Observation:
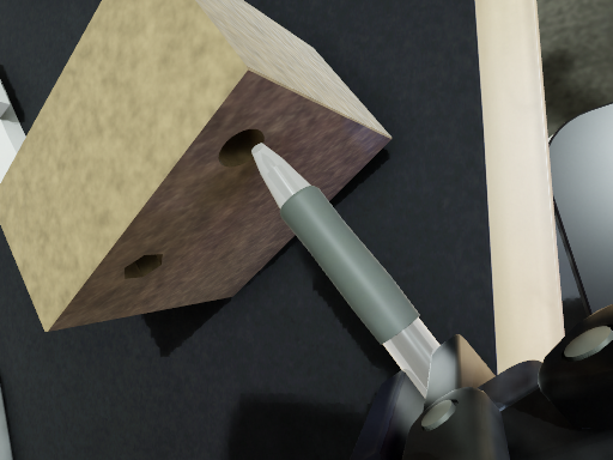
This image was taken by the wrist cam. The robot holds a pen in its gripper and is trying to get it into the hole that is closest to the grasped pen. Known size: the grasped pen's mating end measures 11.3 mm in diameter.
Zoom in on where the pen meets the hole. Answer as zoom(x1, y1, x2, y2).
zoom(190, 60, 390, 260)
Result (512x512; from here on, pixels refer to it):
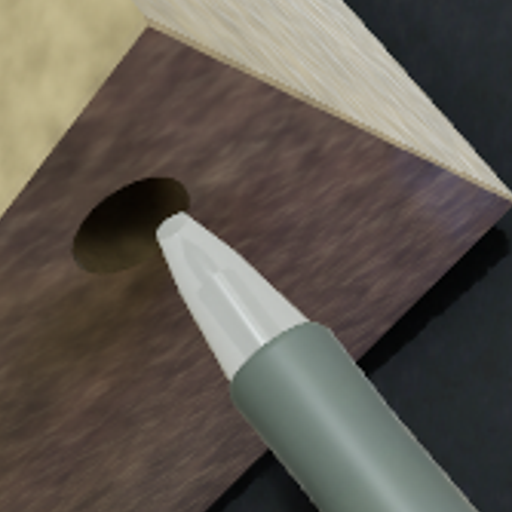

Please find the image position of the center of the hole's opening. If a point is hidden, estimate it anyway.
(131, 227)

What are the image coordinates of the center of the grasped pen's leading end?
(172, 226)

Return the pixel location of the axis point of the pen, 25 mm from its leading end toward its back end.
(324, 424)

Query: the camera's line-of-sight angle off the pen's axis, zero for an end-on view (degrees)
64°

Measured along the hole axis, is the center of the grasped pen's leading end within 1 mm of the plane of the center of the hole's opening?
Yes

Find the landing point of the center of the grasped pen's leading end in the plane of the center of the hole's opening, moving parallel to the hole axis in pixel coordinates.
(169, 222)

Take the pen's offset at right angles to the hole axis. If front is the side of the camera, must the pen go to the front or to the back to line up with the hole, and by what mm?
To the front, 3 mm.

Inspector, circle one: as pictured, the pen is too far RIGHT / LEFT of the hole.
Right

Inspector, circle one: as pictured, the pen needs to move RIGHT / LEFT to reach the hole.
Left

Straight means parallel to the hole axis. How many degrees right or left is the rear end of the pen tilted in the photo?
2° right.

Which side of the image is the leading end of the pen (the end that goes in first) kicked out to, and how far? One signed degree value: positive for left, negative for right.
2°

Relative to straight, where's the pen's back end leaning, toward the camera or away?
It's leaning away from the camera.
